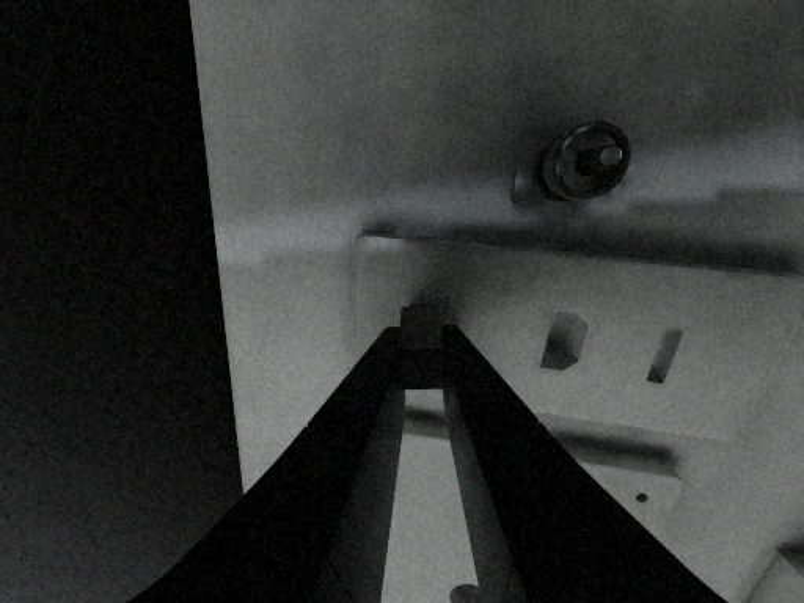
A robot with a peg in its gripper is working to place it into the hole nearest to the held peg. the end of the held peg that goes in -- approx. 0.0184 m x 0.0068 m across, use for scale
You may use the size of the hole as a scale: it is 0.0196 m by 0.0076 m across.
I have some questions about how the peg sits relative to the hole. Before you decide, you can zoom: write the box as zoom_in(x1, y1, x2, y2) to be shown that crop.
zoom_in(330, 260, 490, 420)
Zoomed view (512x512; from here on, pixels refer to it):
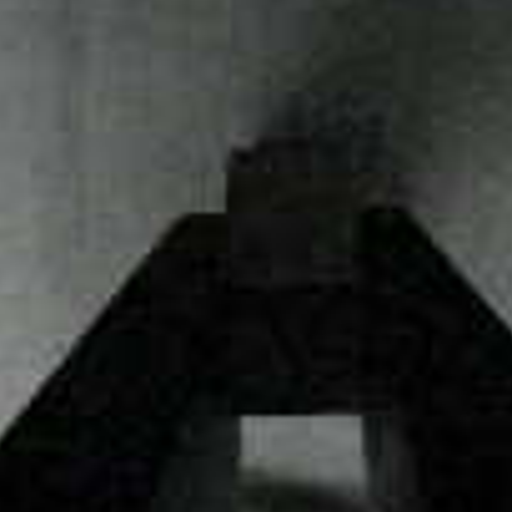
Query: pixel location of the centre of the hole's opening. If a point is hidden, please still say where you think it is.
(336,208)
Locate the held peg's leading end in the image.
(297,233)
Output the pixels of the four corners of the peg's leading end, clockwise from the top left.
(255,139), (328,135), (338,324), (267,327)
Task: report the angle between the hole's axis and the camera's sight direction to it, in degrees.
22
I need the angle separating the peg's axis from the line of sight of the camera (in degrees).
18
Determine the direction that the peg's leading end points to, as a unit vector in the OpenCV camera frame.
[0.07, -0.21, 0.97]
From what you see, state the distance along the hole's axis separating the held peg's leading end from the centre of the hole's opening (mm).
1
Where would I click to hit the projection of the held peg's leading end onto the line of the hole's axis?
(335,213)
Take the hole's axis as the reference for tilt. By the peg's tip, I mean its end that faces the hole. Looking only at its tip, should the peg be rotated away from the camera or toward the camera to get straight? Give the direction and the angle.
Toward the camera, 6°
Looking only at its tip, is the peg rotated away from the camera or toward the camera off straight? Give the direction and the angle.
Away from the camera, 6°
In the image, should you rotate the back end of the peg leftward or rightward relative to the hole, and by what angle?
Leftward, 3°
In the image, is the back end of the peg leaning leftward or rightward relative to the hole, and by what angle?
Rightward, 3°
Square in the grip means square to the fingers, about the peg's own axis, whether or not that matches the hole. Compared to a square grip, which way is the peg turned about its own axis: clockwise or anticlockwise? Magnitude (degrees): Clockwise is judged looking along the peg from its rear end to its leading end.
0 deg
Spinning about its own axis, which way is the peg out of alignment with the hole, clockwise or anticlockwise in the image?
It's out anticlockwise.
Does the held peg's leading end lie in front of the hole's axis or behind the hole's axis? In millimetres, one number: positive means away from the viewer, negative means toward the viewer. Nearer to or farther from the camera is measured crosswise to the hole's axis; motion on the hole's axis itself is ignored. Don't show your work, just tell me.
+3
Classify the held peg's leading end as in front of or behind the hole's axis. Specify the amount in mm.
3 mm behind
